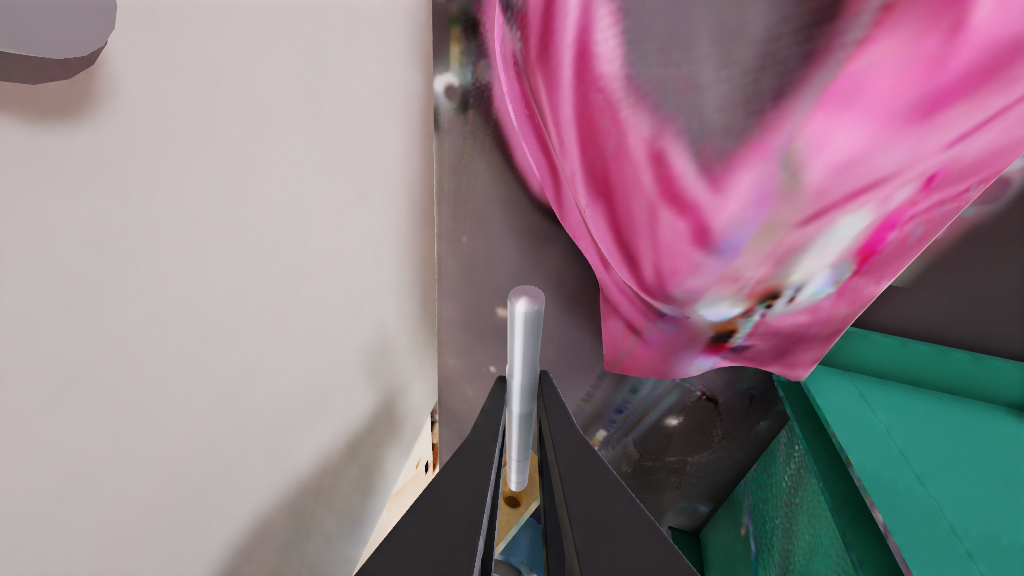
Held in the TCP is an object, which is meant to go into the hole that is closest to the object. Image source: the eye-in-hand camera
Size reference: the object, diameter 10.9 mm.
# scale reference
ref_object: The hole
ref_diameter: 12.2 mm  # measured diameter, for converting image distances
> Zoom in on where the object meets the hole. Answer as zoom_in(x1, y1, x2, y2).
zoom_in(450, 450, 550, 550)
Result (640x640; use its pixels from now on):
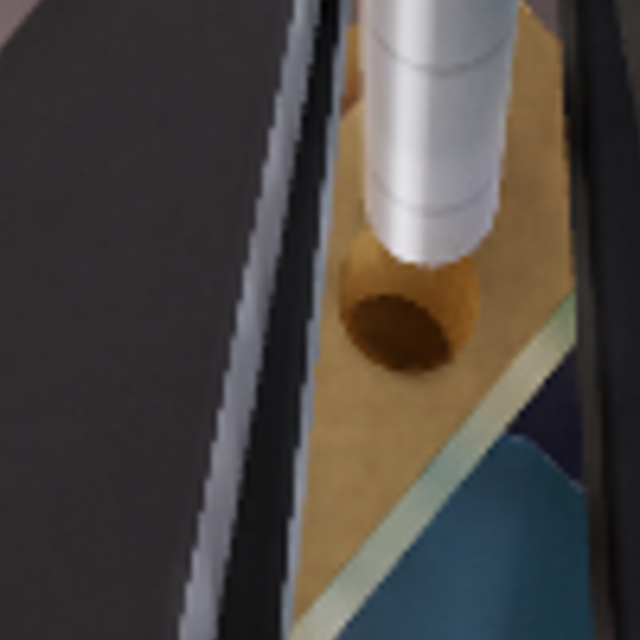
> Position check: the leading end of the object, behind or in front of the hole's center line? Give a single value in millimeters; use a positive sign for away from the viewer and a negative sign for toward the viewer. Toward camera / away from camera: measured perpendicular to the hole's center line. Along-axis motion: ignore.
3.0
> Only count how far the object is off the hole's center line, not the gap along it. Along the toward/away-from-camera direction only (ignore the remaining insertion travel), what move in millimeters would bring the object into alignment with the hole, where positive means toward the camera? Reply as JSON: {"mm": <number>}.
{"mm": 3.0}
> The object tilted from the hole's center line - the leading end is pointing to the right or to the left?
right
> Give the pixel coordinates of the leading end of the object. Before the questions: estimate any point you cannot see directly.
[430, 194]
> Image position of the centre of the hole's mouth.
[408, 292]
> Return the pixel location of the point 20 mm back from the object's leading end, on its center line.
[435, 103]
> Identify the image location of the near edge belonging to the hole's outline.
[387, 370]
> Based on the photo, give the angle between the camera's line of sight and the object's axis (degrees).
18
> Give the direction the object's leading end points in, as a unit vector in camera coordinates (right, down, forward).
[-0.01, 0.71, 0.70]
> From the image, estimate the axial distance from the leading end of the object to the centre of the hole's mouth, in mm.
15.6
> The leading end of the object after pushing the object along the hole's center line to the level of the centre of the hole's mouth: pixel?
[414, 255]
